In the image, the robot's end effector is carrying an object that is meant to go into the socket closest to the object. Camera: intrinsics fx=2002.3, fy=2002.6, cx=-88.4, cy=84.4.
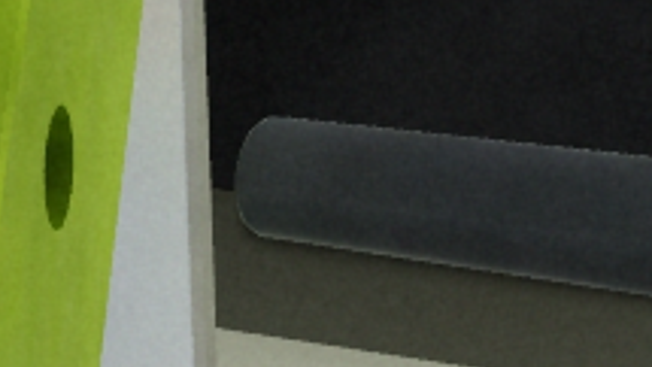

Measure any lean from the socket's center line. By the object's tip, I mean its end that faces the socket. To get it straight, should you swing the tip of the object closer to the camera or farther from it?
closer
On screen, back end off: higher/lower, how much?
Lower, 4°
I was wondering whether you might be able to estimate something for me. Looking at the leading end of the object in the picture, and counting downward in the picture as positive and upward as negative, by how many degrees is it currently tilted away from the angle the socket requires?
-4°
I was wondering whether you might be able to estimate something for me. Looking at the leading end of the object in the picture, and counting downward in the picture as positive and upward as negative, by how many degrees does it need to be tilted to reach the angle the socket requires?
+4°
